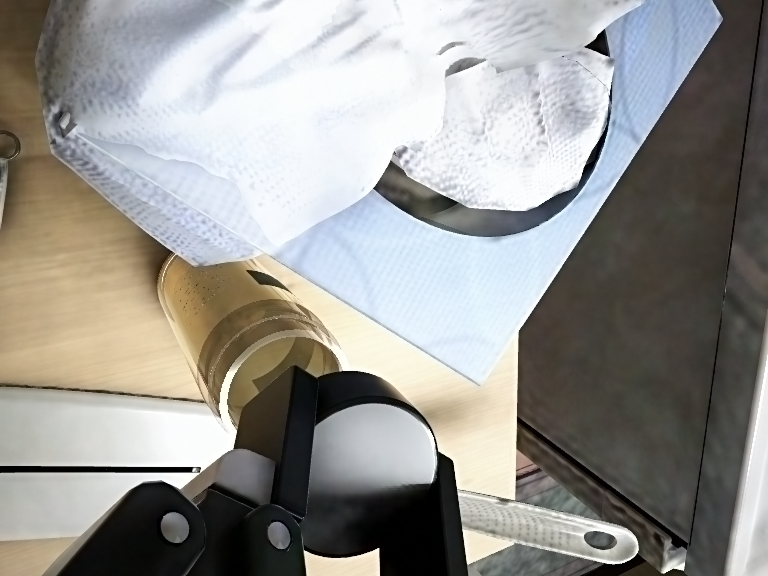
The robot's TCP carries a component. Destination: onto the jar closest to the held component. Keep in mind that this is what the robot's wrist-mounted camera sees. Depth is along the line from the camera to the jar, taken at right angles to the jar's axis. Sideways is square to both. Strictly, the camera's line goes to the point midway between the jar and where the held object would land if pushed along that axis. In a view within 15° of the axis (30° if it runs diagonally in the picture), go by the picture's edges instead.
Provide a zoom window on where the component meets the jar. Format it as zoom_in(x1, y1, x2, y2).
zoom_in(110, 216, 470, 576)
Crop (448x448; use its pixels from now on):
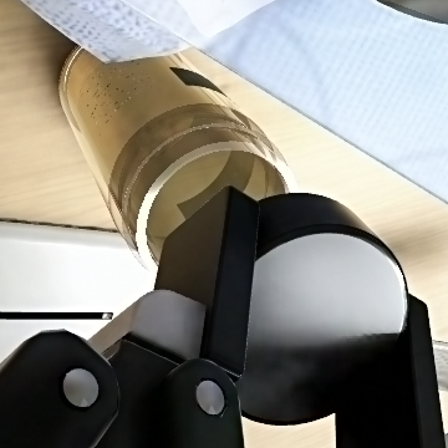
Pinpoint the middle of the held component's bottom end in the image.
(284, 288)
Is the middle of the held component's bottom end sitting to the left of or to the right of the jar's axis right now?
Right
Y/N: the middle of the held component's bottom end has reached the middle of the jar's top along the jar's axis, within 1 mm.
No
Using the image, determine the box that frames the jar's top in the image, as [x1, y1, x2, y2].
[138, 141, 298, 297]
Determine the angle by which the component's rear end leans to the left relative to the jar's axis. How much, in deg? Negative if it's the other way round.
1
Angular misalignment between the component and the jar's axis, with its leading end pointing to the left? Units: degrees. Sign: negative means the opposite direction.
-1
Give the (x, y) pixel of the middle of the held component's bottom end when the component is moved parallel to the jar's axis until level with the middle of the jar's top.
(254, 249)
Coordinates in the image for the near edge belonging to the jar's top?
(176, 159)
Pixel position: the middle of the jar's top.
(222, 221)
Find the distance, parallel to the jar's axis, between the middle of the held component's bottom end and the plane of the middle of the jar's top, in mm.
17.3 mm
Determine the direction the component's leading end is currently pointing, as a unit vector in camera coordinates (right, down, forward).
[-0.39, -0.24, 0.89]
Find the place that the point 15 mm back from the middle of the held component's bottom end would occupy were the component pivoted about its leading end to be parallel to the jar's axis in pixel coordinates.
(314, 329)
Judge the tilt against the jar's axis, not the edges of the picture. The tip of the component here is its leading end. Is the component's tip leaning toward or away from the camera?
It's leaning away from the camera.
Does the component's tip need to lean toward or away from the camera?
It needs to lean toward the camera.
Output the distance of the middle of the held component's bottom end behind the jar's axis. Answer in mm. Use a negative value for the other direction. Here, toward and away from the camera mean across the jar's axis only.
10.9
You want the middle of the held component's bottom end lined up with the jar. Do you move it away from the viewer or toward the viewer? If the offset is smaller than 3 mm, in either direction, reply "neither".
Toward
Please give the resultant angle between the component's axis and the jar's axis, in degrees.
5°
